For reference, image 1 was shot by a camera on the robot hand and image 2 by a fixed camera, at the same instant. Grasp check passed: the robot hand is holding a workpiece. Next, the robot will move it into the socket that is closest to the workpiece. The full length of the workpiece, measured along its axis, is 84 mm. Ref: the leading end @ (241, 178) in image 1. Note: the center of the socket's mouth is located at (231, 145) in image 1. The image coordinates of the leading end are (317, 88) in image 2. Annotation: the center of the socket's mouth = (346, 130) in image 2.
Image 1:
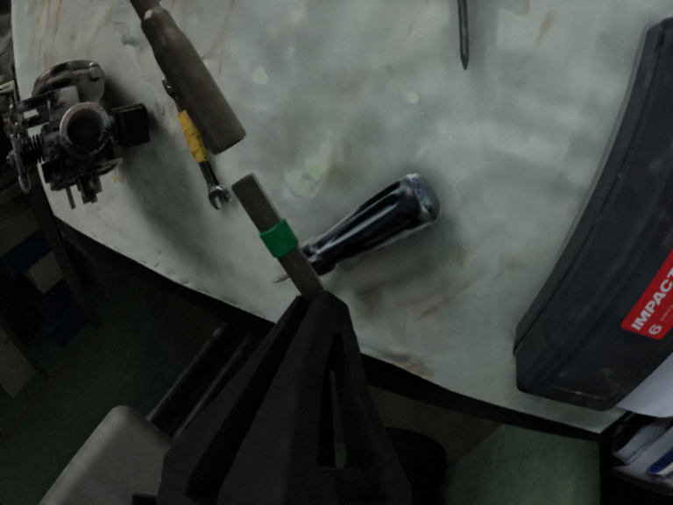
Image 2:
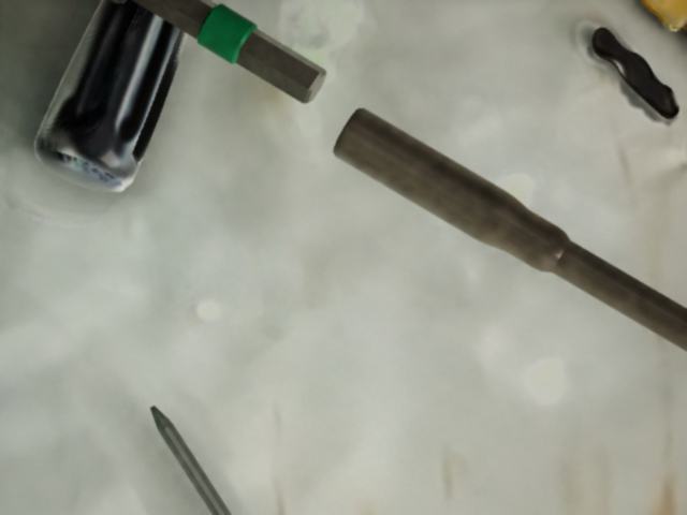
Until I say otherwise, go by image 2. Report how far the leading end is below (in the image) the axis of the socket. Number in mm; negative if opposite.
-4.8
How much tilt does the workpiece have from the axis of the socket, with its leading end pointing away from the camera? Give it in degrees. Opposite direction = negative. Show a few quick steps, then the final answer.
Leading end at (317, 88)
30 mm back along its center line: (202, 19)
If it were straight, that would be at (202, 21)
The difference has a component of 0.3 px nearer to the camera
At about 1.1 px/mm, that's 0.3 / 1.1 = 0.3 mm
Its back end leans asin(0.3 / 30) = 1° that way, so its leading end points further from the camera
Answer: 1
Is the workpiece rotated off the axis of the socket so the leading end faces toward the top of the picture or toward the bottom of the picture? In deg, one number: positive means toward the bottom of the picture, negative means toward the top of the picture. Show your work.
Leading end at (317, 88)
30 mm back along its center line: (202, 19)
If it were straight, that would be at (202, 21)
The difference has a component of 1.9 px toward the top of the picture
At about 4.53 px/mm, that's 1.9 / 4.53 = 0.4 mm
Its back end leans asin(0.4 / 30) = 1° that way, so its leading end points toward the bottom of the picture
Answer: 1
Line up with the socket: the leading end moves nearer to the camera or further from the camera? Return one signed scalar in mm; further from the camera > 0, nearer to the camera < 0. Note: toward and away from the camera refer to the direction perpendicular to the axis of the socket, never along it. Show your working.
Image 2: leading end at (317, 88), socket at (346, 130)
Image 1: leading end at (241, 178), socket at (231, 145)
Let g be the gap along the axis, d the offset away from image 2's camera, and s the offset downward in image 2
s ≈ -4.8 mm
In image 2 it looks 10.2 mm out along the axis: 0.99 g - 0.16 d = 10.2
In image 1 it looks -2.9 mm across the axis (right is positive): 0.46 d + 0.89 s = -2.9
Solving: g = 10.8 mm, d = 3.0 mm
Answer: -3.0
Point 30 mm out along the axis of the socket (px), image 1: (281, 224)
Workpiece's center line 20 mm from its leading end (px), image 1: (273, 229)
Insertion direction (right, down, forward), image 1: [-0.49, -0.79, -0.36]
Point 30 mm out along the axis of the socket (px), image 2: (230, 62)
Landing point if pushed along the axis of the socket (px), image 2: (359, 113)
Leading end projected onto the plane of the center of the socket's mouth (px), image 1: (223, 151)
